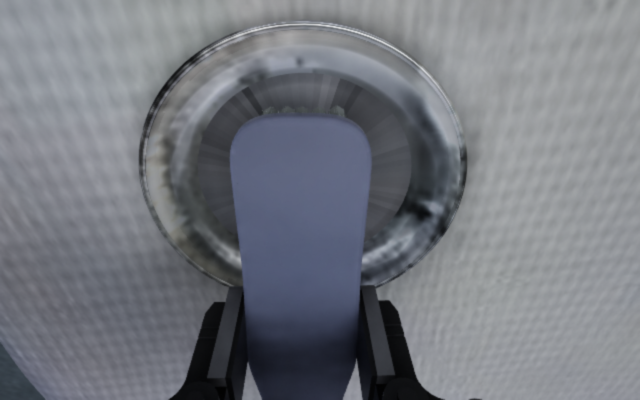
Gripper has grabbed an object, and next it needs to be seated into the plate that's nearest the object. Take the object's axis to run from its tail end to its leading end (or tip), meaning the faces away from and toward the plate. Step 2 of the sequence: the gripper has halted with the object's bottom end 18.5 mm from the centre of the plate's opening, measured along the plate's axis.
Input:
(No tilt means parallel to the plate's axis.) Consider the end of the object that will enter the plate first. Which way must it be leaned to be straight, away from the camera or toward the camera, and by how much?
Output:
Toward the camera, 8°
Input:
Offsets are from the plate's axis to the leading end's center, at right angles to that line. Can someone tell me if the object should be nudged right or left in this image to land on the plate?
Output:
It should be nudged right.
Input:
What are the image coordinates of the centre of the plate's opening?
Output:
x=305, y=195
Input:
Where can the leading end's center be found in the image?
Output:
x=303, y=222
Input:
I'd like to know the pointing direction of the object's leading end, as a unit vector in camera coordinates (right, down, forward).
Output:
[-0.03, -0.44, 0.90]
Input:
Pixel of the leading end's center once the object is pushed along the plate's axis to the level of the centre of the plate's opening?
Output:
x=303, y=195
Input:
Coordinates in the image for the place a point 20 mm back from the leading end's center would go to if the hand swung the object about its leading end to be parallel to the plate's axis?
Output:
x=303, y=258
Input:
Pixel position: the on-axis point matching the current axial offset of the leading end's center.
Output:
x=305, y=222
